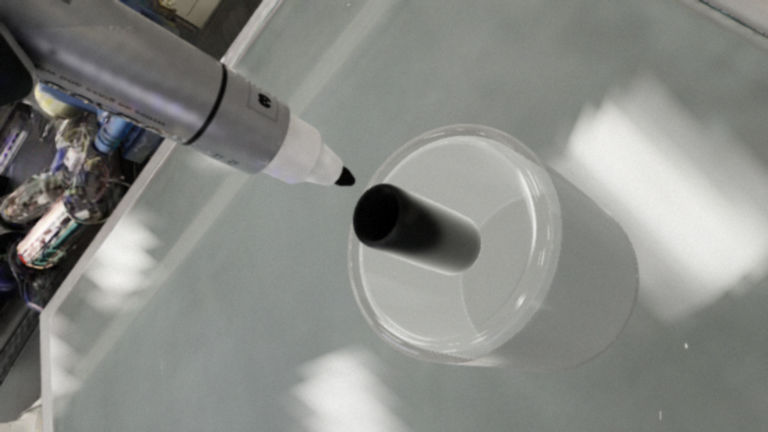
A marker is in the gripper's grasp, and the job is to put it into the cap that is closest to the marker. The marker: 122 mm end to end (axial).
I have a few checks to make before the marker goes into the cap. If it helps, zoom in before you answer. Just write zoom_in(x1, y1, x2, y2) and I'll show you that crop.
zoom_in(220, 80, 460, 320)
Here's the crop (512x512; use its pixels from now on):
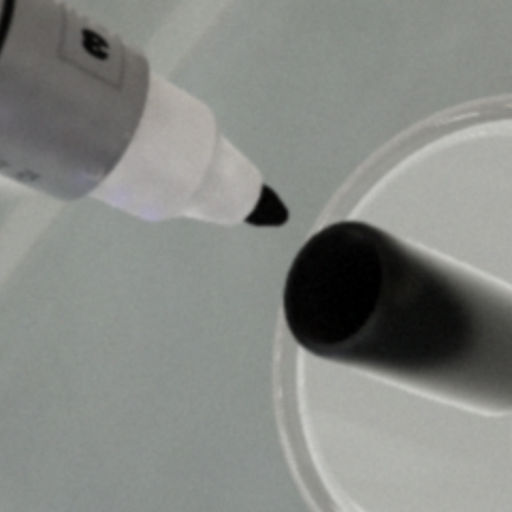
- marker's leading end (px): x=284, y=218
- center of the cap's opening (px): x=334, y=286
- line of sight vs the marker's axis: 52.1°
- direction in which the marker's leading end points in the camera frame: [0.66, 0.32, 0.68]
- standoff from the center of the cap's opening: 1.2 cm
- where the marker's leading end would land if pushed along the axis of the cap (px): x=352, y=249
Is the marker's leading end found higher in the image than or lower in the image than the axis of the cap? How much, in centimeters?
0.5 cm higher
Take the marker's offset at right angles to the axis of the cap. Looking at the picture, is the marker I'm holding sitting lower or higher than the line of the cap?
higher
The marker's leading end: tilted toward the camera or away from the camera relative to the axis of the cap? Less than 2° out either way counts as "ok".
toward
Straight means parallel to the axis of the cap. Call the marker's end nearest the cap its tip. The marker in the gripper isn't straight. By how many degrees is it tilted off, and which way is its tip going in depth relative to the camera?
5.6°, tip toward the camera
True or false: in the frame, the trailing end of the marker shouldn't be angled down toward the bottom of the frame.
False
